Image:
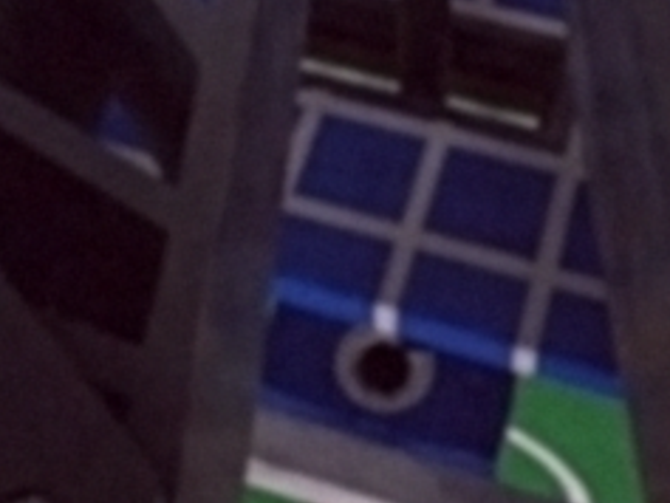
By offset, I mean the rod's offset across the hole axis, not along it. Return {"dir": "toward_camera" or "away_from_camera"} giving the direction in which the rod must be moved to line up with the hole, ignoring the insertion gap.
{"dir": "away_from_camera"}
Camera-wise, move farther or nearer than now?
Farther
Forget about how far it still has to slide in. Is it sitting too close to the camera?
Yes
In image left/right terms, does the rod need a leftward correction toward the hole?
Yes
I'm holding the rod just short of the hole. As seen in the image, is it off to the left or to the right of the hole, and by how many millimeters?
To the right, 3.9 mm
